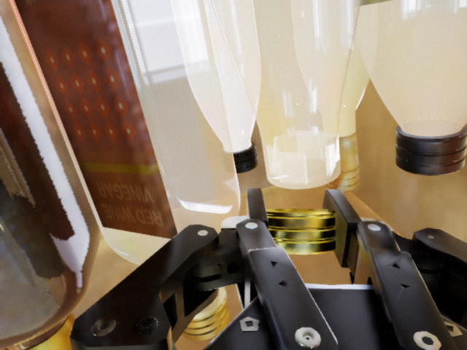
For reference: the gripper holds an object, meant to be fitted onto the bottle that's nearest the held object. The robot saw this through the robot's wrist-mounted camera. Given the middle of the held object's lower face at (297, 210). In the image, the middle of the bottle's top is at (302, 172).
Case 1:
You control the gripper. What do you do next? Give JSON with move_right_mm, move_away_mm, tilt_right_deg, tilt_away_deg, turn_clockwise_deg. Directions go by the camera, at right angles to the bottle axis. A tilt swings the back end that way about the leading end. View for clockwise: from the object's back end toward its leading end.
{"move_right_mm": 4.4, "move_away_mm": 0.5, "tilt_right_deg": 5, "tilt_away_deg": 28, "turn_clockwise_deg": 0}

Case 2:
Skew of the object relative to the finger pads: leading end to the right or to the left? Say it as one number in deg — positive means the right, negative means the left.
-1.1

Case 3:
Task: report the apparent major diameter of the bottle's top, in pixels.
74 px

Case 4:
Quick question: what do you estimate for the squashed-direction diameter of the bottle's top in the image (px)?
30 px

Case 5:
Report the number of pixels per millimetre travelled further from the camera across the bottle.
0.9

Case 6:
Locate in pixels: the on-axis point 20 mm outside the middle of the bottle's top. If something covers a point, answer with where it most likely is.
(306, 210)

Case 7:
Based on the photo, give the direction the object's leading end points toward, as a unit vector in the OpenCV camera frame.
[0.00, -1.00, 0.05]

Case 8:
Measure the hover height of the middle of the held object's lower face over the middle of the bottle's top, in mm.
18.9 mm

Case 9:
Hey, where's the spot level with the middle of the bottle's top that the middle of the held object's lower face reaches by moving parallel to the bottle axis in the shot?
(293, 173)
